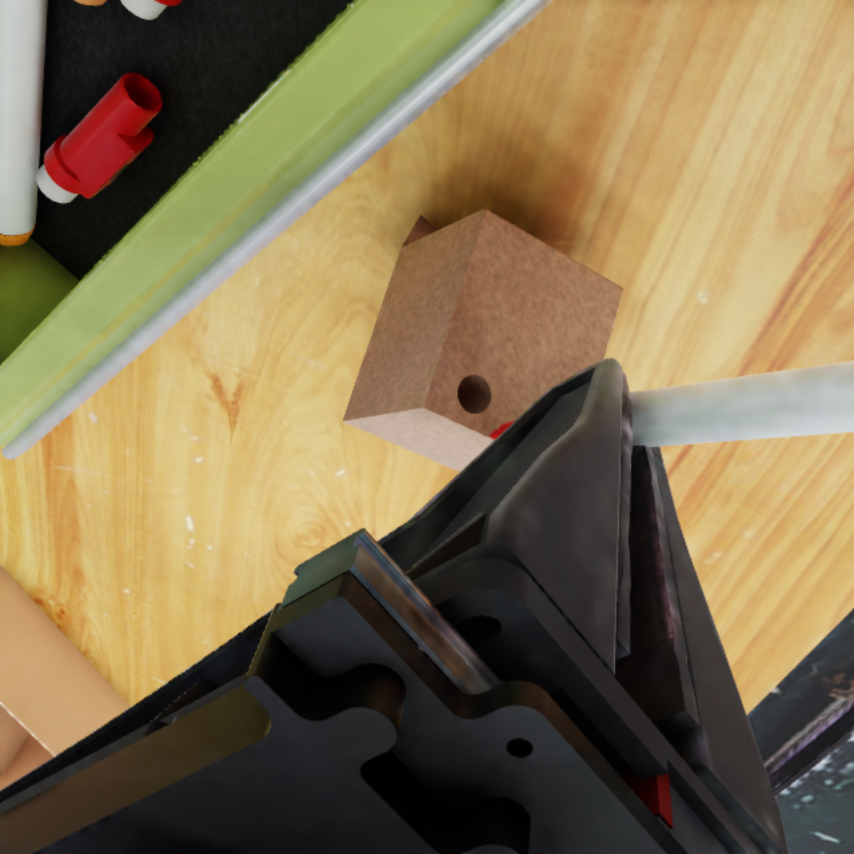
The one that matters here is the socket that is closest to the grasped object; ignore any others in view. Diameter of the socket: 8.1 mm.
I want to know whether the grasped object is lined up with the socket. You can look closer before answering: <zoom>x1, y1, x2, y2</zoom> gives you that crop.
<zoom>410, 350, 620, 560</zoom>
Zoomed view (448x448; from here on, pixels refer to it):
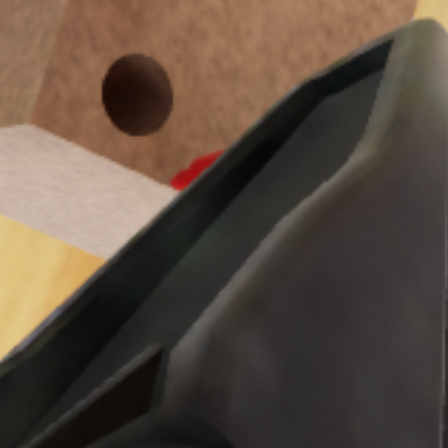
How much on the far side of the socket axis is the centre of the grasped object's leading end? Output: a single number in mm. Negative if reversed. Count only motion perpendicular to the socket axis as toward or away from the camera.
2
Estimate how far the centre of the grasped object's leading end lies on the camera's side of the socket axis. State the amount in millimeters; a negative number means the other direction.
-2
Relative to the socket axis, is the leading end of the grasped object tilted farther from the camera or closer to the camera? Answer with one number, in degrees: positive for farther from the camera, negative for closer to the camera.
-3.9
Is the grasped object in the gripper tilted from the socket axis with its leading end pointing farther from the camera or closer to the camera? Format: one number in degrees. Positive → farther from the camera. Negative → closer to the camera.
-3.9
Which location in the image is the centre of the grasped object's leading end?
[174, 182]
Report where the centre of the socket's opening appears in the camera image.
[137, 95]
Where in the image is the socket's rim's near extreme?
[102, 99]
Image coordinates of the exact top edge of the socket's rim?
[131, 53]
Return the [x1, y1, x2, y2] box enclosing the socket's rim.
[101, 53, 172, 136]
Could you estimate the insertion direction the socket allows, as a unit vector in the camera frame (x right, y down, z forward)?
[-0.48, 0.06, 0.87]
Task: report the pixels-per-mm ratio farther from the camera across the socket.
8.7
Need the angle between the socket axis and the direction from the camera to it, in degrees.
32.1
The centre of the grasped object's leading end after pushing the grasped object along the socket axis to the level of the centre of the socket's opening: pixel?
[163, 183]
